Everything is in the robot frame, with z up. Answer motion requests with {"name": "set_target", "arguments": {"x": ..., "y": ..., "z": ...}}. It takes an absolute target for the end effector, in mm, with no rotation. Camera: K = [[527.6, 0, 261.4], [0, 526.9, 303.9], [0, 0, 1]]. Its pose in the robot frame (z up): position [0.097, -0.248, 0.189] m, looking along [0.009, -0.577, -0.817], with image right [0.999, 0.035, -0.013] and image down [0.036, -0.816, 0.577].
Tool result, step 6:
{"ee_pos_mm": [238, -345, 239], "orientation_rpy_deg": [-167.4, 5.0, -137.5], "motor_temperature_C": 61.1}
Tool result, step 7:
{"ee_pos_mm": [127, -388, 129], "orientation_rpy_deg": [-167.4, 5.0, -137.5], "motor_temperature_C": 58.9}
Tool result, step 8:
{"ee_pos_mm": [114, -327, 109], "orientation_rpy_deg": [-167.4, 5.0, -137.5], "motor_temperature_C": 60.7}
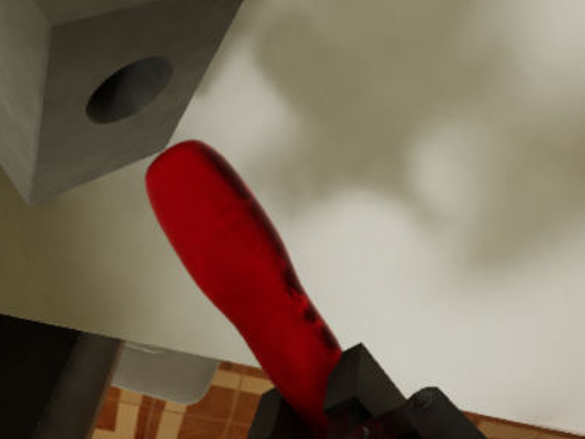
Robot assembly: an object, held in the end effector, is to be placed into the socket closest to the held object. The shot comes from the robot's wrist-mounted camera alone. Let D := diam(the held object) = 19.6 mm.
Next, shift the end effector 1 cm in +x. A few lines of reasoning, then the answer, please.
Now at [114, -327, 109]
Move by [10, 0, 0]
x: 114 + 10 = 124
y: -327 + 0 = -327
z: 109 + 0 = 109
Answer: {"name": "set_target", "arguments": {"x": 124, "y": -327, "z": 109}}

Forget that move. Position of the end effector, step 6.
[238, -345, 239]

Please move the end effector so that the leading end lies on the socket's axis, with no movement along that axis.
{"name": "set_target", "arguments": {"x": 114, "y": -328, "z": 107}}
